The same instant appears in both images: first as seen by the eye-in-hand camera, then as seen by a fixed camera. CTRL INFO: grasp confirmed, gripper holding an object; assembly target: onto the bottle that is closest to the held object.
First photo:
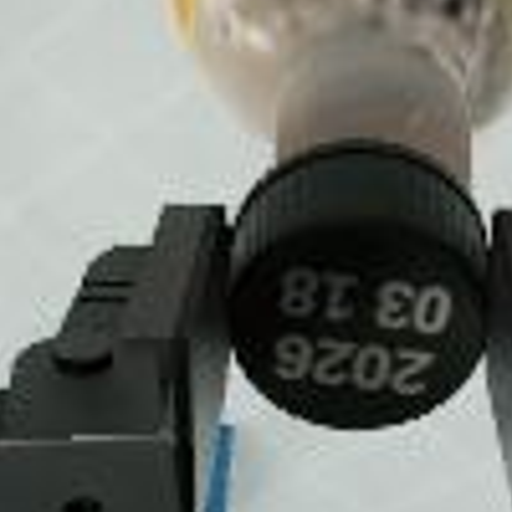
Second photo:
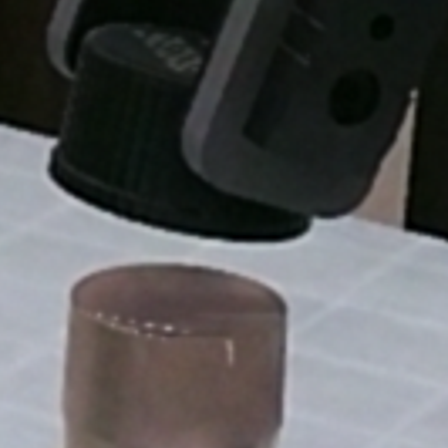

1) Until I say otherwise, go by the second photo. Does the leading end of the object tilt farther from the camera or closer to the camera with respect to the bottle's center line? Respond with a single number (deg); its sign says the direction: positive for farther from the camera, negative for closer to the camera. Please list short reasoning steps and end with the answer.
If it were straight, the object would be seen about 71° from end-on
It's seen about 76° from end-on
Its tail end leans 76 - 71 = 5° farther from the camera, so its leading end points closer to the camera
=> -5
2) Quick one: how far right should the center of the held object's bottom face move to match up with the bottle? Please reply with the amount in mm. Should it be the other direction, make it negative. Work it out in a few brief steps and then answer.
Leading end at [178, 199], bottle at [179, 301]
Gap along the axis ≈ 11.7 mm
Pushed straight on, it lands at [171, 295]
Its miss has a component of 8.0 px left
Scale that way ≈ 8.77 px/mm
Offset = 8.0 / 8.77 = 0.9 mm
=> +0.9
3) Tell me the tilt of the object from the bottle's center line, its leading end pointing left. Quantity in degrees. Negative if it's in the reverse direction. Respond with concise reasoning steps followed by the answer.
Leading end at [178, 199]
10 mm back along its center line: [197, 115]
If it were straight, that would be at [185, 115]
The difference has a component of 12.6 px right
At about 8.89 px/mm, that's 12.6 / 8.89 = 1.4 mm
Its tail end leans asin(1.4 / 10) = 8° that way, so its leading end points left
=> +8
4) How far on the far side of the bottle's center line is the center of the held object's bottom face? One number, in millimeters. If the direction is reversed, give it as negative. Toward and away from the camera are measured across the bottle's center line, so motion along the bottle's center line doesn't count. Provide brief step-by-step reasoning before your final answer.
The second photo: leading end at [178, 199], bottle at [179, 301]
The first photo: leading end at [358, 252], bottle at [373, 189]
Let g be the gap along the axis, d the offset away from the second photo's camera, and s the offset to the right in the second photo
s ≈ -0.9 mm
In the second photo it looks 11.5 mm out along the axis: 0.94 g + 0.35 d = 11.5
In the first photo it looks -2.0 mm across the axis (right is positive): -0.88 d + 0.48 s = -2.0
Solving: g = 11.6 mm, d = 1.8 mm
=> +1.8
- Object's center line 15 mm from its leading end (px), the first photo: [359, 325]
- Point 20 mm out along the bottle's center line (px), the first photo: [376, 300]
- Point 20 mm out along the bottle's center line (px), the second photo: [191, 134]
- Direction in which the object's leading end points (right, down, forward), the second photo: [-0.21, 0.94, 0.26]
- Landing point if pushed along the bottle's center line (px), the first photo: [357, 190]
